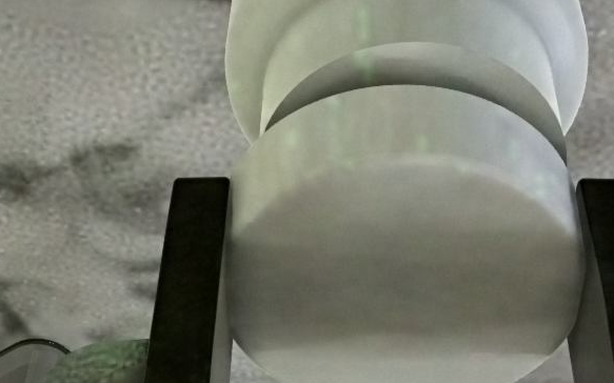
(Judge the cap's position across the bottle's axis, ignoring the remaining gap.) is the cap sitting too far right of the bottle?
no
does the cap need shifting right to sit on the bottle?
yes
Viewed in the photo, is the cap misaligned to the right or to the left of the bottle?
Left
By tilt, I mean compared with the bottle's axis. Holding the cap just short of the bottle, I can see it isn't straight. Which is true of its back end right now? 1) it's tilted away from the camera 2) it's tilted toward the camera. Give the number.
1
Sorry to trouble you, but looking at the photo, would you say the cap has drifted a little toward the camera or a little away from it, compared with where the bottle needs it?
away
